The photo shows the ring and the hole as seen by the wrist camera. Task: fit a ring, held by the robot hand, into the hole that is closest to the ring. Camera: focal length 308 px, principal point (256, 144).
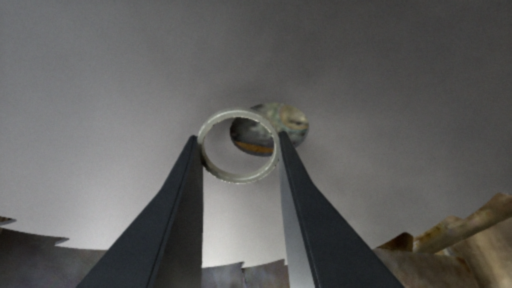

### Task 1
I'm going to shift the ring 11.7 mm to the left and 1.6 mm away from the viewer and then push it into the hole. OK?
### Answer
Not yet. That move goes the wrong way. Tilt the ring's rear end 20° away from the viewer, pivoting on its leading end. Shift the ring 11.7 mm to the right and 1.6 mm away from the viewer. Then push it straight in.

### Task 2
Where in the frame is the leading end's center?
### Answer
(239, 145)

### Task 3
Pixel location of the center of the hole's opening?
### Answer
(269, 132)

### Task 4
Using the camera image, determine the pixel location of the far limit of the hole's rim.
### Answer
(270, 156)

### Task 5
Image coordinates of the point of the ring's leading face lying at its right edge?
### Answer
(280, 142)

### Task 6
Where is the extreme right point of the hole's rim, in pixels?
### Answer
(309, 129)

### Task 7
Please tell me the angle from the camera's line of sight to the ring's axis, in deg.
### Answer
30°

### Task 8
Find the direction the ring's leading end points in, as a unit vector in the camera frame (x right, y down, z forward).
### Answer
[-0.02, -0.50, 0.87]

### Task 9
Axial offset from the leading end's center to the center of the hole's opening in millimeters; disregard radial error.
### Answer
6.6 mm

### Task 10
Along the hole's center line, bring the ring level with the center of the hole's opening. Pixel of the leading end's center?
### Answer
(238, 131)

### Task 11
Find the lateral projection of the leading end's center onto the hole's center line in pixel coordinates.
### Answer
(271, 145)

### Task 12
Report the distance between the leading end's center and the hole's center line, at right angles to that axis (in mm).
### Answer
11.8 mm
